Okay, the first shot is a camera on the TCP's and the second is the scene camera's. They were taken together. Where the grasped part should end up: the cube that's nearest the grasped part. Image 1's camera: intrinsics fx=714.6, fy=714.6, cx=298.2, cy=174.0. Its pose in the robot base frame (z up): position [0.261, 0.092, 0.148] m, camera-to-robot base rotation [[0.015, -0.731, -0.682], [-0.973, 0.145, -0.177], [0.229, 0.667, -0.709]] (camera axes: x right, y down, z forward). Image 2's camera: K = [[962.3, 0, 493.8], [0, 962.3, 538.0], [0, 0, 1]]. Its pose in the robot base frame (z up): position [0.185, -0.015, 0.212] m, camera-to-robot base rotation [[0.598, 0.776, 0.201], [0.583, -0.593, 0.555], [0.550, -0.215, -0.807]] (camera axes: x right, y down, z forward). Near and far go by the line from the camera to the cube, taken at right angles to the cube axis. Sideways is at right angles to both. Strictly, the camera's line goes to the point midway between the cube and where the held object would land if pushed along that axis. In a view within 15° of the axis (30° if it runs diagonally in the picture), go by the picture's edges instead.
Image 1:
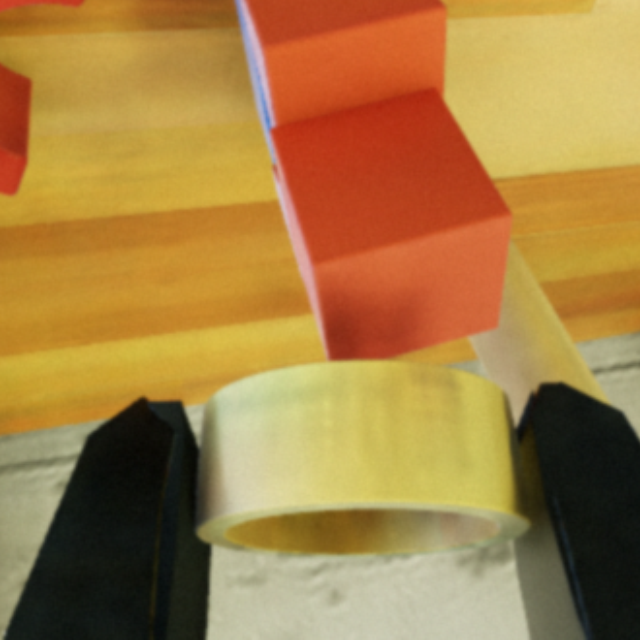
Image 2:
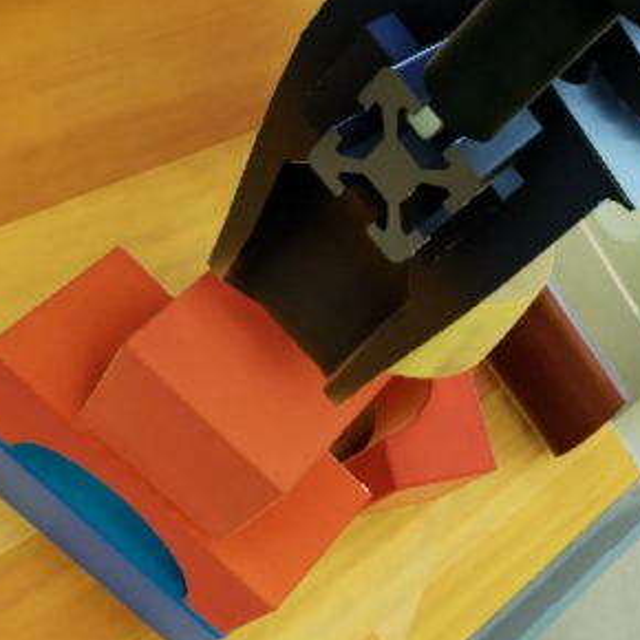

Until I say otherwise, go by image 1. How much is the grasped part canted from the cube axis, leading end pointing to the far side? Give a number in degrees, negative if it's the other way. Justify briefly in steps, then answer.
If it were straight, the grasped part would be seen about 64° from end-on
It's seen about 73° from end-on
Its back end leans 73 - 64 = 9° to the far side, so its leading end points to the near side
Final answer: -9

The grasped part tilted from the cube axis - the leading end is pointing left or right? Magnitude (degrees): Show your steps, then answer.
Leading end at (354, 413)
10 mm back along its center line: (359, 493)
If it were straight, that would be at (377, 485)
The difference has a component of 20.8 px left
At about 7.9 px/mm, that's 20.8 / 7.9 = 2.6 mm
Its back end leans asin(2.6 / 10) = 15° that way, so its leading end points right
Final answer: 15° right

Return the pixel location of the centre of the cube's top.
(416, 303)

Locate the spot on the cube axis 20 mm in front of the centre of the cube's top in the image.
(468, 423)

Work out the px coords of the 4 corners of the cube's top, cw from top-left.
(311, 269), (516, 214), (500, 330), (331, 378)

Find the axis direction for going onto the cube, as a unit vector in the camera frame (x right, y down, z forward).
[-0.23, -0.67, 0.71]

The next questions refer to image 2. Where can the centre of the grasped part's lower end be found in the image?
(372, 259)

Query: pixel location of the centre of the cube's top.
(272, 356)

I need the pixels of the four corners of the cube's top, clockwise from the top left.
(120, 341), (259, 223), (399, 369), (285, 497)

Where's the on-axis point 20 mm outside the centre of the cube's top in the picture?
(329, 298)

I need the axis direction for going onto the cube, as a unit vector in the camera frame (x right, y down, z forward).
[-0.55, 0.22, 0.81]

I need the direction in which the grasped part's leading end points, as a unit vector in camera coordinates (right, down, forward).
[-0.53, 0.49, 0.69]

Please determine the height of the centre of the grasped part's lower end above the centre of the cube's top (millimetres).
14.4

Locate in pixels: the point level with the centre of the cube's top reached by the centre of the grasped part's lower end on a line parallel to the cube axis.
(330, 302)

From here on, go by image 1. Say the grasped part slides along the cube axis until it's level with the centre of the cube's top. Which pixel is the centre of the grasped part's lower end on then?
(327, 326)
